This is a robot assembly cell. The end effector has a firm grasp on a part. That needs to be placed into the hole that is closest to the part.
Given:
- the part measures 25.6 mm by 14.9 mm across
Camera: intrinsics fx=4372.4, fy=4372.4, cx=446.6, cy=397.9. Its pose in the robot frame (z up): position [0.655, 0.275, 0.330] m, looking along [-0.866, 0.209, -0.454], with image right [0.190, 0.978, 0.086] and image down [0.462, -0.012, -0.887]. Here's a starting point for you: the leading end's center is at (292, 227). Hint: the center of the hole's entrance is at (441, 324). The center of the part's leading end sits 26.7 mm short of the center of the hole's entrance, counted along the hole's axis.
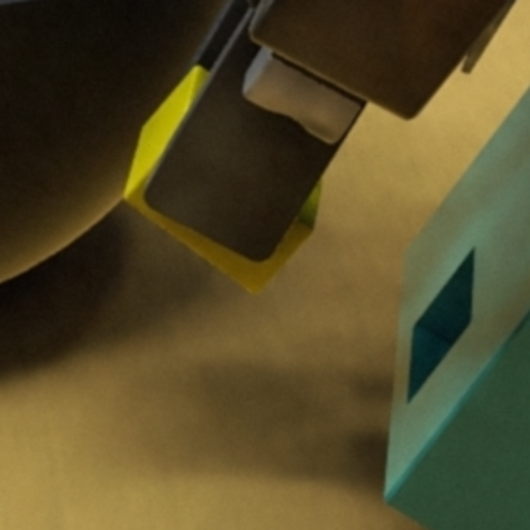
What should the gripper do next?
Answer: Tilt the part's rear end 4 deg toward the bottom of the picture, pivoting on its leading end. Roll it 3 deg anticlockwise, as seen from its rear end. Shift the part 0.8 cm toward the viewer. Then guide it straight in.

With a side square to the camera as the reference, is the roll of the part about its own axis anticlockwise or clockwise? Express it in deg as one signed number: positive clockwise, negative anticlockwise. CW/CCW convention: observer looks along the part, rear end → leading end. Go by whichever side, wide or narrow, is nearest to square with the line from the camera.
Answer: 25

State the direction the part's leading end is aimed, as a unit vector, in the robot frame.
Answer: [0.18, 0.81, -0.56]

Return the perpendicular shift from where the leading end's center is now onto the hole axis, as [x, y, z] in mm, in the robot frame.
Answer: [7.5, -0.4, 2.2]

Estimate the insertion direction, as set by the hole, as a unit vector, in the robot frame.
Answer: [0.19, 0.85, -0.49]
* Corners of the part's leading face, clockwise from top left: (328, 158), (315, 231), (256, 297), (271, 222)
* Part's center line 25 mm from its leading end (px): (165, 133)
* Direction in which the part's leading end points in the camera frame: [0.78, 0.57, 0.26]
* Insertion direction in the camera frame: [0.83, 0.51, 0.24]
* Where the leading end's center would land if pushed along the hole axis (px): (433, 315)
